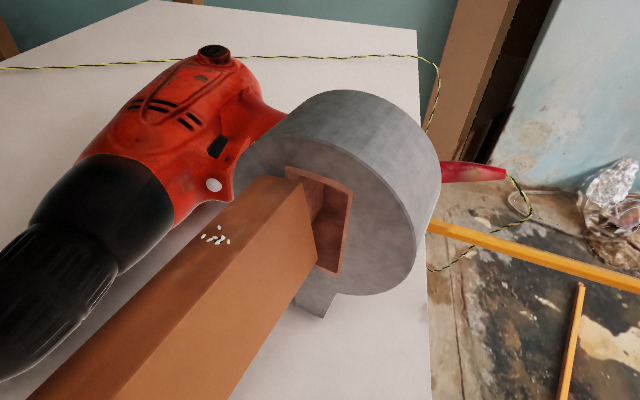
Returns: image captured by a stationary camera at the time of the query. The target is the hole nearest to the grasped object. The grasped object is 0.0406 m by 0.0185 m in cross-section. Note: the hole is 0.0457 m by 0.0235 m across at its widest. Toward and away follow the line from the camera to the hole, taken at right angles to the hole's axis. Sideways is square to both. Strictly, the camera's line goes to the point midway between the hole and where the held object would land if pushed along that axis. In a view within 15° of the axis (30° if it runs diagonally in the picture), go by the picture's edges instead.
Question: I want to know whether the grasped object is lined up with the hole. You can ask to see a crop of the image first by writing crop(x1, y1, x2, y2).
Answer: crop(160, 20, 540, 400)
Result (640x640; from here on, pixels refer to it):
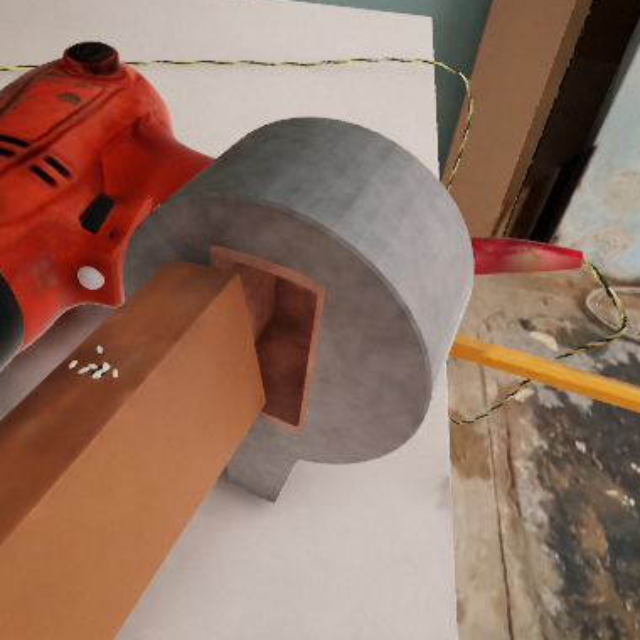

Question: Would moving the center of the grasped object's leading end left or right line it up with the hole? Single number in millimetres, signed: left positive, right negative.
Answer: -9

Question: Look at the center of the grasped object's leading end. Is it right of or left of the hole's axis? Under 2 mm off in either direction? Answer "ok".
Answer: left

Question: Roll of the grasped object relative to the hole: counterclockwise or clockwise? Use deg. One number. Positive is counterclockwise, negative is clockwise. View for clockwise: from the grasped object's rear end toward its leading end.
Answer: 12

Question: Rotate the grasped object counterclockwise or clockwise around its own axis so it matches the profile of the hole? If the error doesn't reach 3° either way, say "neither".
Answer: clockwise

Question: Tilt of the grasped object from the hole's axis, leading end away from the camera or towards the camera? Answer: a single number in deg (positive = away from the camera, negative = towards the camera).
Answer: -1
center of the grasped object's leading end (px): (219, 335)
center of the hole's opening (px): (260, 348)
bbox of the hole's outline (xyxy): [215, 253, 318, 427]
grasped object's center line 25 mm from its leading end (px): (157, 413)
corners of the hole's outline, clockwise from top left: (215, 253), (318, 290), (298, 427), (217, 391)
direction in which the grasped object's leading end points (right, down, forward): [0.45, -0.59, 0.67]
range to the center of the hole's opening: 13.5 cm
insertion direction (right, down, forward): [0.45, -0.58, 0.68]
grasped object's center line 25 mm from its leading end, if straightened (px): (157, 412)
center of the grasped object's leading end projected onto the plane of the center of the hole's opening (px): (224, 330)
